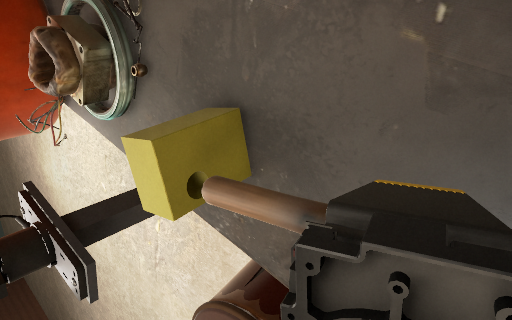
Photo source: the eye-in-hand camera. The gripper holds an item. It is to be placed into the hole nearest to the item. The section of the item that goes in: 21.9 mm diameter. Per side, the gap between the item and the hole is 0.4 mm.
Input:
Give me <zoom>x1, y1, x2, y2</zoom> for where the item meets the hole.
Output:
<zoom>150, 110, 290, 250</zoom>
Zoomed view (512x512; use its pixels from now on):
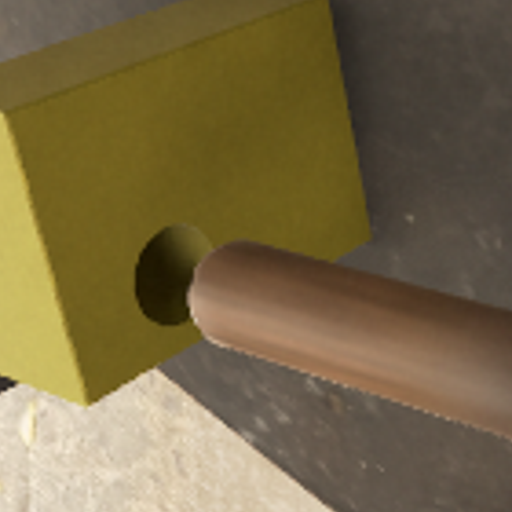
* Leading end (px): (217, 287)
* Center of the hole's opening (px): (176, 275)
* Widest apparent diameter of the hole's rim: 104 px
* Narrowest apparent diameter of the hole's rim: 80 px
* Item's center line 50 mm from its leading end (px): (412, 344)
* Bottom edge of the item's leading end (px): (205, 330)
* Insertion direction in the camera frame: [-0.75, -0.10, 0.66]
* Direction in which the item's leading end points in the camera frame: [-0.79, -0.16, 0.60]
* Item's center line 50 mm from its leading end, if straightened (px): (401, 332)
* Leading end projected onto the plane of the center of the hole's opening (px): (157, 272)
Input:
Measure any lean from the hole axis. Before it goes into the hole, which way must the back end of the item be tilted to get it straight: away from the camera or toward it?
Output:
The back end must be tilted 4.6° toward the camera.
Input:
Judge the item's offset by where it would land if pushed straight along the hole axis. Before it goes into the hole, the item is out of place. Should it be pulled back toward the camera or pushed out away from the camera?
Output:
Pushed out
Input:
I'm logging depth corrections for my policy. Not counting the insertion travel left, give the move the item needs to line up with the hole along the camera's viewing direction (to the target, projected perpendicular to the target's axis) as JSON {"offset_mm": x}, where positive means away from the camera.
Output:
{"offset_mm": 5.5}
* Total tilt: 5.0°
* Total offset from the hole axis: 5.5 mm
